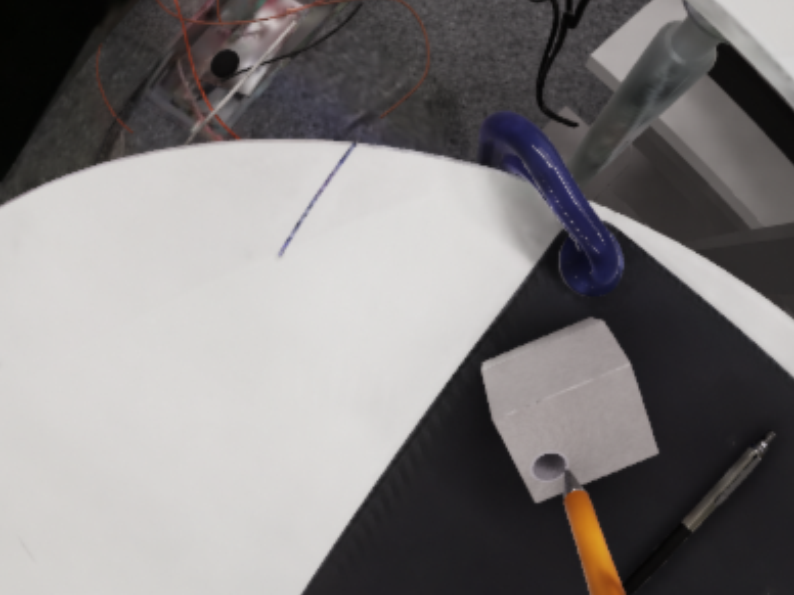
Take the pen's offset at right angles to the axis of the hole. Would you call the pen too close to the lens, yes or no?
No
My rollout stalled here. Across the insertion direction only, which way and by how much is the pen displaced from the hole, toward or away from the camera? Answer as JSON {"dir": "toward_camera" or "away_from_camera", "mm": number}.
{"dir": "away_from_camera", "mm": 4}
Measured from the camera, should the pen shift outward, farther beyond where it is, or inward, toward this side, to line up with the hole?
Inward
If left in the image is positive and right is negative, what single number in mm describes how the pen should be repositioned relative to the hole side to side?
+6 mm
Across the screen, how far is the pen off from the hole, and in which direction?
6 mm to the right
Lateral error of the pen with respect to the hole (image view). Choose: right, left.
Right
